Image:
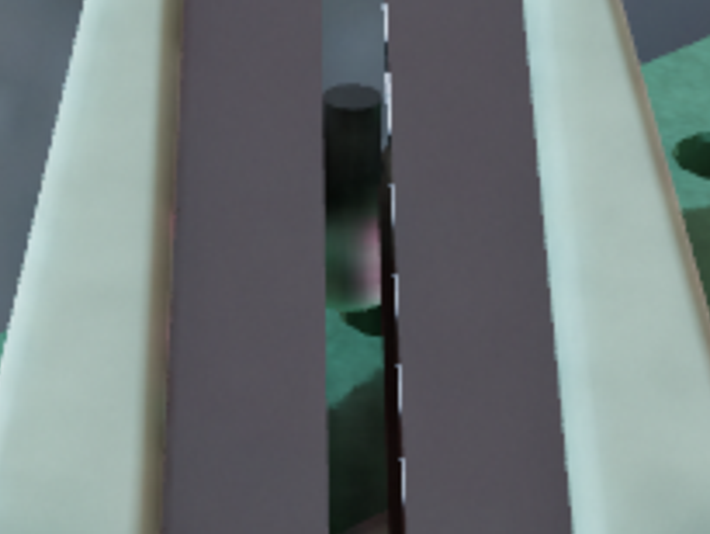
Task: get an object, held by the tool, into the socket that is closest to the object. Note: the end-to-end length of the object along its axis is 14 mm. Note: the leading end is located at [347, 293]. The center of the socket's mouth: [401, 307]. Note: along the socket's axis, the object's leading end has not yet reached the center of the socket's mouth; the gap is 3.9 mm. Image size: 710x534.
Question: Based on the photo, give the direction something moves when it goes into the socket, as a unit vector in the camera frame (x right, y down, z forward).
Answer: [0.00, 0.89, 0.46]
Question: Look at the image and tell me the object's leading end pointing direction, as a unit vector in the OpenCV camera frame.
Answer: [-0.03, 0.89, 0.46]
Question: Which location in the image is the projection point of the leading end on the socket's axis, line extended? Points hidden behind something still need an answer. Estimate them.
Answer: [401, 254]
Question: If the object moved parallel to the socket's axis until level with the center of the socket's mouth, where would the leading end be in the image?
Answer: [347, 347]
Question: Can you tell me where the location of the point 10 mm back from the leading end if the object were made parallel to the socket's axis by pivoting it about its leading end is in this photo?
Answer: [345, 148]
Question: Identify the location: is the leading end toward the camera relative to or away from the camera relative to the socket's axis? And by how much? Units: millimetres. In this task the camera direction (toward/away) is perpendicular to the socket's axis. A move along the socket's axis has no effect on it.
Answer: toward, 5.1 mm
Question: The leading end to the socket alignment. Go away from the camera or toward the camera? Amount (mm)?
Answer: away, 5.1 mm
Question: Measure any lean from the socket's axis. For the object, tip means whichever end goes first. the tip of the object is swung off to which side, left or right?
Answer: left
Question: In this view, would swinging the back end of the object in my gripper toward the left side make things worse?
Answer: No
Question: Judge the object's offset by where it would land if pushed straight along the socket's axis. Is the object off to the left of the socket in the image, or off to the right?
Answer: It's off to the left.
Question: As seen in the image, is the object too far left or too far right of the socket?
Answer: Too far left
